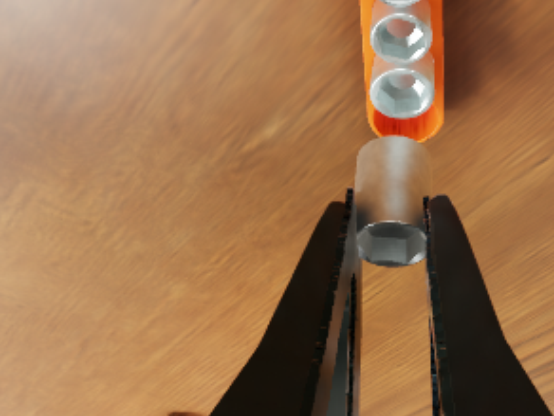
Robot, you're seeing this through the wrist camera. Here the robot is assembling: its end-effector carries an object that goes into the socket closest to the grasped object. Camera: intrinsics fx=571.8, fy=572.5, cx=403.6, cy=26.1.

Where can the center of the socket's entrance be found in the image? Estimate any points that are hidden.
[405, 118]
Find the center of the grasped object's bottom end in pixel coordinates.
[394, 158]
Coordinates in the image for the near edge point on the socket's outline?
[406, 93]
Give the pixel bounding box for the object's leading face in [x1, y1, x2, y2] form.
[357, 133, 431, 182]
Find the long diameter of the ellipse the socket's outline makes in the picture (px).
65 px
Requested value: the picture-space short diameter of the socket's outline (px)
49 px
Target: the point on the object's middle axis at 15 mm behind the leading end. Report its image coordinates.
[392, 220]
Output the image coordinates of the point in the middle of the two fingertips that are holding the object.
[391, 213]
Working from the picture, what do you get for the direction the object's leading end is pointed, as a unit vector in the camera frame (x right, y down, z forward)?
[0.01, -0.61, 0.79]
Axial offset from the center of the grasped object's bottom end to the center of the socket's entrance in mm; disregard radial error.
18.0 mm
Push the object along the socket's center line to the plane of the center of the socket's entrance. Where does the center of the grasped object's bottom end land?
[396, 104]
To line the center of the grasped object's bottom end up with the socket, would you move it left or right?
right
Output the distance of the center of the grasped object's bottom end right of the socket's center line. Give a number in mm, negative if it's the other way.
-2.4
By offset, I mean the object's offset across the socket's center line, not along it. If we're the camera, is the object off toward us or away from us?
toward us
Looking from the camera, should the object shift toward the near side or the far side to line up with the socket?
Far side
